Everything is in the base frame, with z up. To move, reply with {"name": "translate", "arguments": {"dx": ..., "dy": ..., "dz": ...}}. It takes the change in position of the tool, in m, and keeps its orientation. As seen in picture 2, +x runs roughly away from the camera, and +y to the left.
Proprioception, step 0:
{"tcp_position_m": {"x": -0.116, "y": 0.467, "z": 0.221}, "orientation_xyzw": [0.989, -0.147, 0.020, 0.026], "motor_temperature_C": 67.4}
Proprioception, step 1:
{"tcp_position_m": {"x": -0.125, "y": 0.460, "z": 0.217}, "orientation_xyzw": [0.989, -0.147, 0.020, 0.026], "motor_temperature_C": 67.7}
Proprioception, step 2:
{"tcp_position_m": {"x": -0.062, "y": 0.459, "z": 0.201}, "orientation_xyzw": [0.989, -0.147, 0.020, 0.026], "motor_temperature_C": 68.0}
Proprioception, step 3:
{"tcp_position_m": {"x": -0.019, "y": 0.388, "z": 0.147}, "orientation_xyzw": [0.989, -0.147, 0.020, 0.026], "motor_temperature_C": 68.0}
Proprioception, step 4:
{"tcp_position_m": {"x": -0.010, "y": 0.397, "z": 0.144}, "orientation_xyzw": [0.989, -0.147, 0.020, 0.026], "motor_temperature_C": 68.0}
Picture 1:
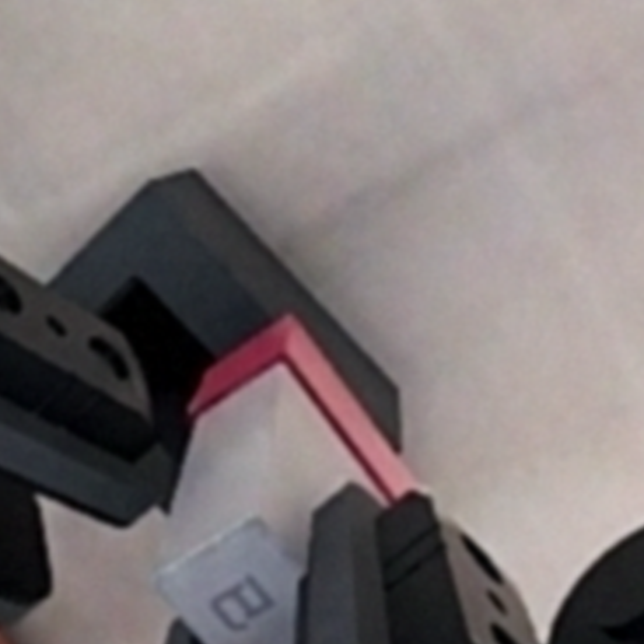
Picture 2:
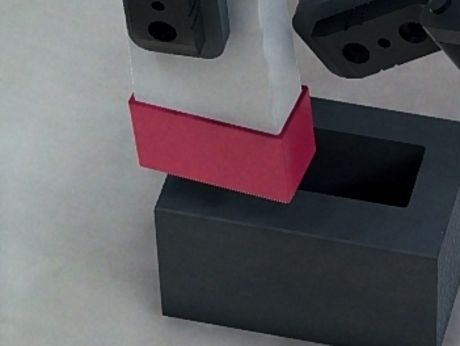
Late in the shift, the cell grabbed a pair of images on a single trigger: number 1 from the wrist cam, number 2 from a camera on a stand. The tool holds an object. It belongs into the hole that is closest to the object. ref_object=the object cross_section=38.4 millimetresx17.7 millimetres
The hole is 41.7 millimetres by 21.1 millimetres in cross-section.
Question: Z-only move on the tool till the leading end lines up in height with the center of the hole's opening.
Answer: {"name": "translate", "arguments": {"dx": 0.000, "dy": 0.000, "dz": -0.017}}
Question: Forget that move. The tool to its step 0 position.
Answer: {"name": "translate", "arguments": {"dx": -0.106, "dy": 0.070, "dz": 0.077}}
